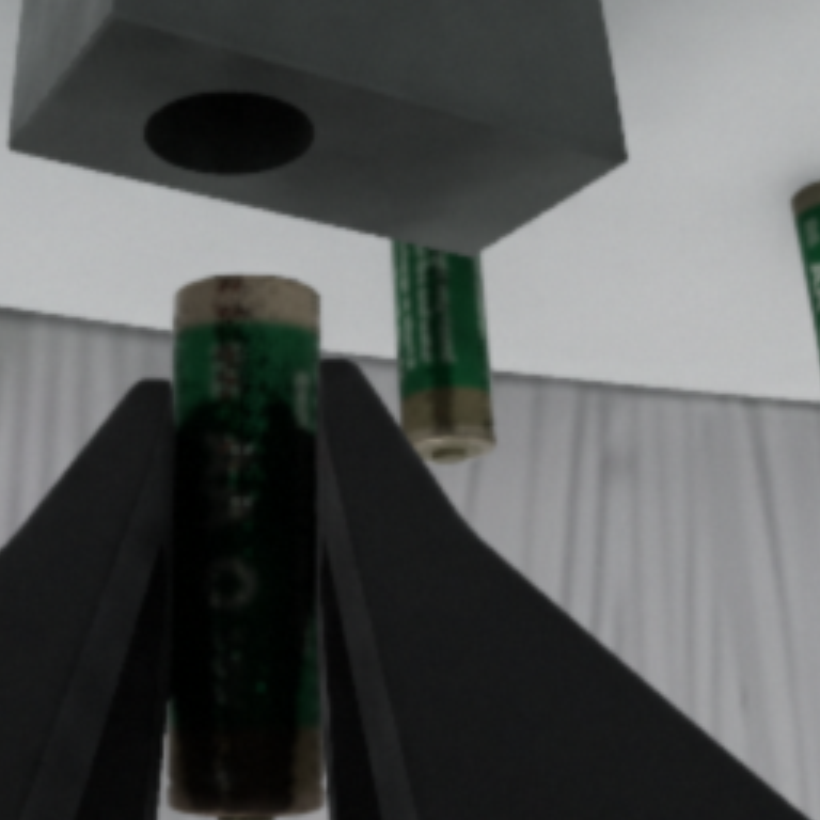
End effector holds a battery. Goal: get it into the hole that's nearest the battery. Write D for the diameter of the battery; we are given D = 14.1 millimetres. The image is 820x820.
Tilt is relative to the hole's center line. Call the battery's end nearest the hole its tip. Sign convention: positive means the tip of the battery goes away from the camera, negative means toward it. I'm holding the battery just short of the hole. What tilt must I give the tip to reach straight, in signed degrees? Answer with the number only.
6

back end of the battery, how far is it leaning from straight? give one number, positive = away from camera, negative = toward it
+6°

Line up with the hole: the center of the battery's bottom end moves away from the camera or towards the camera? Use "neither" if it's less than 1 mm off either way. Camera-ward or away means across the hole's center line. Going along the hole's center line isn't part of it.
towards

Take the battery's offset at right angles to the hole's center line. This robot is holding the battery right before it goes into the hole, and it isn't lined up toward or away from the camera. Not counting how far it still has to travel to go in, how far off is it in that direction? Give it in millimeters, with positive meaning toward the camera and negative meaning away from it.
-2.1 mm

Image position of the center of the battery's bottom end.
(246, 290)

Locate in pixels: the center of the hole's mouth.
(229, 135)

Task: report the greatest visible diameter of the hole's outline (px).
170 px

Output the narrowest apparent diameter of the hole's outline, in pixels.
83 px

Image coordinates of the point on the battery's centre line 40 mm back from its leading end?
(246, 712)

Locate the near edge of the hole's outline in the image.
(228, 91)

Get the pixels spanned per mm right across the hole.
10.0

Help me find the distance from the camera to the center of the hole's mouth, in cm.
13.1 cm

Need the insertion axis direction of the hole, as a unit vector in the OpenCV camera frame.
[-0.01, -0.88, 0.48]

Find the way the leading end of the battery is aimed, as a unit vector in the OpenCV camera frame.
[0.00, -0.92, 0.39]

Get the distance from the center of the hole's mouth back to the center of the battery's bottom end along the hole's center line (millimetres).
15.9 mm

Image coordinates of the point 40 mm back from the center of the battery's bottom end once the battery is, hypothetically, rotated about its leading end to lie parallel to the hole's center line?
(250, 712)

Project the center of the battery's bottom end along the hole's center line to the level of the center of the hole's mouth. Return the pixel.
(245, 145)
